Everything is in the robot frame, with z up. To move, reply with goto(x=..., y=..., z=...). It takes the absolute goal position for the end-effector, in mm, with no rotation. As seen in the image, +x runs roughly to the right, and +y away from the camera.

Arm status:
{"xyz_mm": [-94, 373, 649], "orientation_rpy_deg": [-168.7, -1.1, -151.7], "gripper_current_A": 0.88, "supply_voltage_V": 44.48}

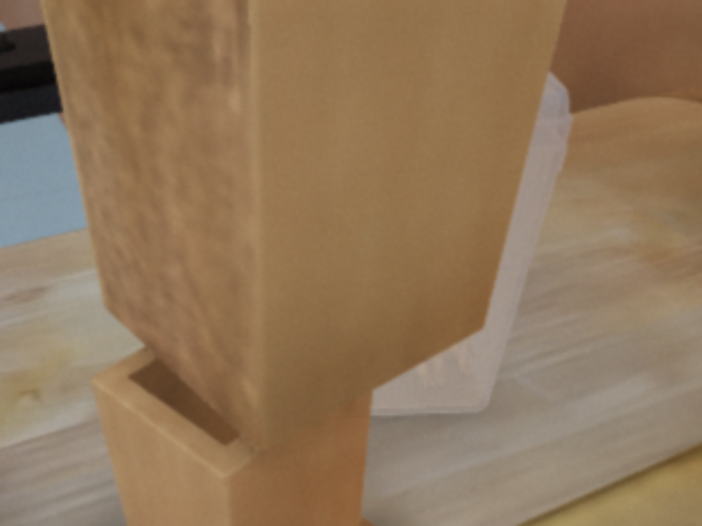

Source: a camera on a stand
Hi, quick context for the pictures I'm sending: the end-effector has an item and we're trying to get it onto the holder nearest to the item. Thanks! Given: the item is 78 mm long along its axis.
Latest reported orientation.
[-168.7, -1.1, -151.7]

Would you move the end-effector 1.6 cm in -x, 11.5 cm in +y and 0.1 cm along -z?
goto(x=-110, y=488, z=648)
